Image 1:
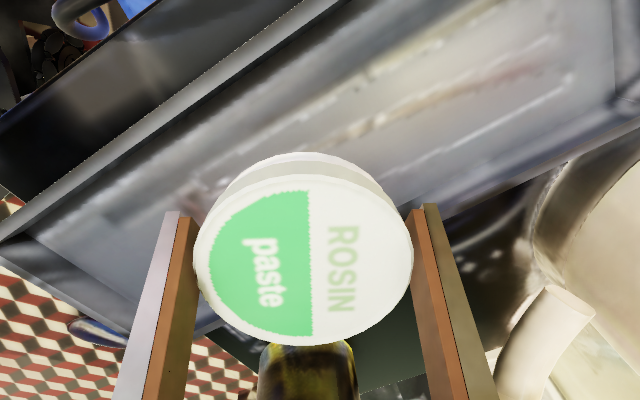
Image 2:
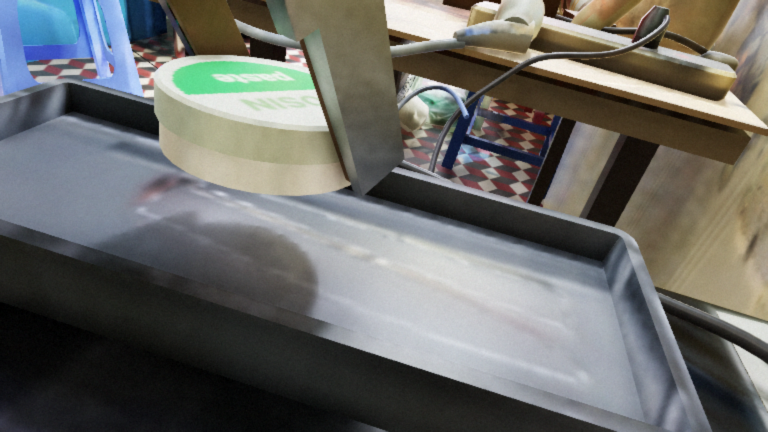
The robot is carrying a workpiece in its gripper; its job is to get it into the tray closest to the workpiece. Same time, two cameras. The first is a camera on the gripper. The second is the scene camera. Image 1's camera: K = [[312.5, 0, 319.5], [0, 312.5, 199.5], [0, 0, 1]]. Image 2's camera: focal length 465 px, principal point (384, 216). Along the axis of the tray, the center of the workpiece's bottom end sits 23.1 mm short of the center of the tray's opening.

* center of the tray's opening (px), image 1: (302, 182)
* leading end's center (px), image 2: (268, 147)
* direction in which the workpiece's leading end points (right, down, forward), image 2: [-0.21, 0.85, 0.48]
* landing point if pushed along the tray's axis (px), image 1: (303, 198)

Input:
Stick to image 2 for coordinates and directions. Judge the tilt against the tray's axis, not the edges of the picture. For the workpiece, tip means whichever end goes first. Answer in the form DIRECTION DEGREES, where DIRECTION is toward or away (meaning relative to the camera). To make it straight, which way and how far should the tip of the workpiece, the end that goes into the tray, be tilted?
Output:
away 4

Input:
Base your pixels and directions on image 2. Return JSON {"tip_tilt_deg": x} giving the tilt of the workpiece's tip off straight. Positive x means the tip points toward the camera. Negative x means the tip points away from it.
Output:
{"tip_tilt_deg": 4}
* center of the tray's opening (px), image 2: (284, 205)
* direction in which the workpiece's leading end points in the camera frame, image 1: [-0.04, -0.48, 0.88]
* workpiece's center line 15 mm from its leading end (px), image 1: (305, 267)
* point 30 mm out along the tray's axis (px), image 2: (290, 121)
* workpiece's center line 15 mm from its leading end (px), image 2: (274, 97)

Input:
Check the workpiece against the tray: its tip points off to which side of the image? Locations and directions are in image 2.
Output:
Left

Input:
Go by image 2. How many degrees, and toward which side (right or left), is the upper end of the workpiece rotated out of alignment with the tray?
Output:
3° to the right

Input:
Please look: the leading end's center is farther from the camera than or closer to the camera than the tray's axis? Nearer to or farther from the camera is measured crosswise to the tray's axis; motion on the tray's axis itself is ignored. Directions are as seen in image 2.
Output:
closer

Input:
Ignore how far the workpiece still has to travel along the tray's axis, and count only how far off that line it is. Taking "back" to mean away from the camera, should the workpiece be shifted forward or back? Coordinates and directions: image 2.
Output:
back
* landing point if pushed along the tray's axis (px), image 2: (265, 212)

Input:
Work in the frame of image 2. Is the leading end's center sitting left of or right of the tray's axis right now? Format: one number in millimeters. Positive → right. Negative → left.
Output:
-5.8

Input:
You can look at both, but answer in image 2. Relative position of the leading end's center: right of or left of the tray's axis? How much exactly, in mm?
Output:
left, 5.8 mm
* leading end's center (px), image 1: (305, 237)

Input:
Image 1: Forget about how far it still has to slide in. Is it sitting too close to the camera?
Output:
No

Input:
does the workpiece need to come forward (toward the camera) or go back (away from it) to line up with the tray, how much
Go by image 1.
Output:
forward, 7.2 mm
